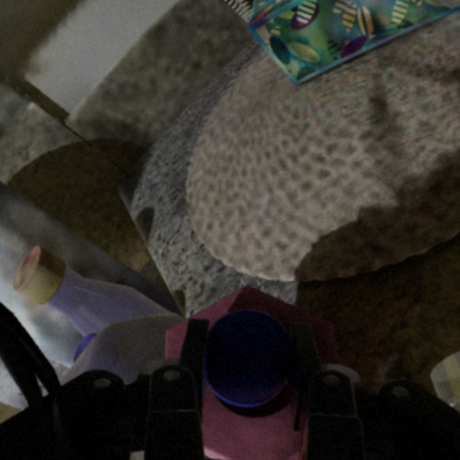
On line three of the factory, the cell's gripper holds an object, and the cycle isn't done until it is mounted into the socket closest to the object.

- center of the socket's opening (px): x=254, y=373
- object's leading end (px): x=246, y=368
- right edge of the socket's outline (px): x=299, y=383
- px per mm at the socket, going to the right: 2.6
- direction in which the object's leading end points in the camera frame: [0.00, 0.64, 0.77]
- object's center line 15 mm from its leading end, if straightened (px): x=248, y=354
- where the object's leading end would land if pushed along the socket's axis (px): x=245, y=372
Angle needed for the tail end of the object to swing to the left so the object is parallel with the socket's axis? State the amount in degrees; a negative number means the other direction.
-2
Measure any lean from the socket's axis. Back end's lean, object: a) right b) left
b
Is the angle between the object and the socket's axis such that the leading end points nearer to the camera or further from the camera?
nearer
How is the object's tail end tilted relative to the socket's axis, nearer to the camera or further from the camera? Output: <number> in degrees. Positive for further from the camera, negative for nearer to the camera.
7
